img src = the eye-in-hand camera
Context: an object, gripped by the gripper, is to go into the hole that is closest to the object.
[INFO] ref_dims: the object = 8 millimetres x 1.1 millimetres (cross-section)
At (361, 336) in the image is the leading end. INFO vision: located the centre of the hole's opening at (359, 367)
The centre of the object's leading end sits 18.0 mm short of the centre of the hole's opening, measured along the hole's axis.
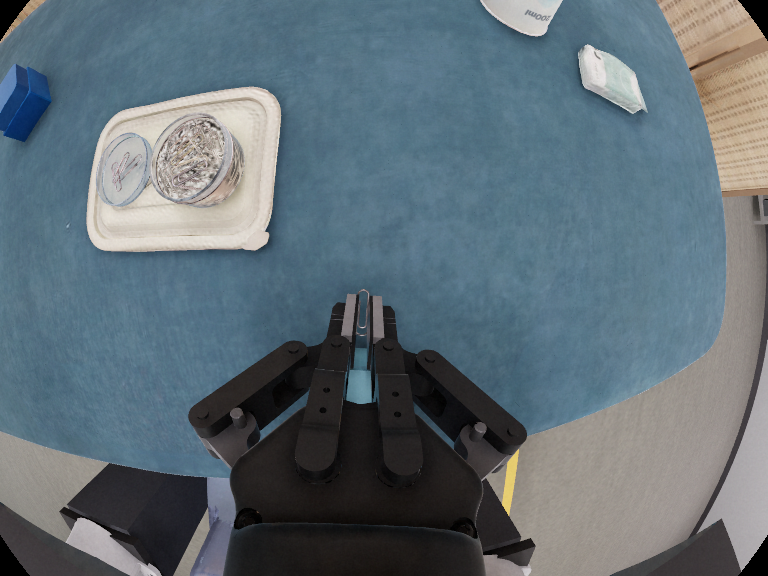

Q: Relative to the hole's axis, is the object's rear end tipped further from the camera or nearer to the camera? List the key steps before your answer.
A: If it were straight, the object would be seen about 76° from end-on
It's seen about 69° from end-on
Its rear end leans 76 - 69 = 7° nearer to the camera, so its leading end points further from the camera
Answer: nearer

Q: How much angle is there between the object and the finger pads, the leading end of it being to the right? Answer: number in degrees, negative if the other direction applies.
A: 0

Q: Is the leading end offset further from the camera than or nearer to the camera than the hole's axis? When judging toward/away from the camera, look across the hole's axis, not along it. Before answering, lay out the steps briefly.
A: Leading end at (361, 336), hole at (359, 367)
Gap along the axis ≈ 18.0 mm
Pushed straight in, it lands at (359, 364)
Its miss has a component of 2.5 px further from the camera
Scale that way ≈ 0.56 px/mm
Offset = 2.5 / 0.56 = 4.5 mm
Answer: further
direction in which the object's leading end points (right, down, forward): [-0.08, 0.98, 0.20]
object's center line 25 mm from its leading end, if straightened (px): (364, 294)
